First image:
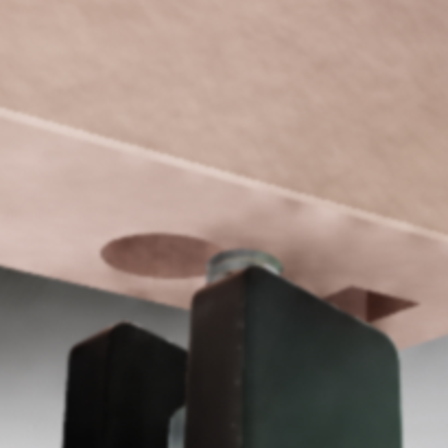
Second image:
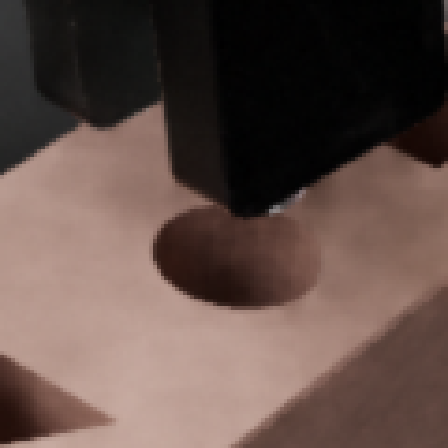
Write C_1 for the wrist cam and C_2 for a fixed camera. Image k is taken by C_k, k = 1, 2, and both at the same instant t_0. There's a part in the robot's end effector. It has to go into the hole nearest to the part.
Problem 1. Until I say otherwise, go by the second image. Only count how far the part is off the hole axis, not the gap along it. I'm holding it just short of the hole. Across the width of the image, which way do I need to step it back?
To the left.
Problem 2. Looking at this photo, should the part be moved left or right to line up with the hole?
It should be moved left.
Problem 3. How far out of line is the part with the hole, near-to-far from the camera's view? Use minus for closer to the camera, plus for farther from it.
+8.1 mm
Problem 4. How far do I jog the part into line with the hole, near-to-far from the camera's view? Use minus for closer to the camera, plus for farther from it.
-8.1 mm
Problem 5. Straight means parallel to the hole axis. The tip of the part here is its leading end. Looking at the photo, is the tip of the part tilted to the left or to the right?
To the right.
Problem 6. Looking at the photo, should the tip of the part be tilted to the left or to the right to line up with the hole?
To the left.
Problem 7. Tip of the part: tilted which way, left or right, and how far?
10° to the right
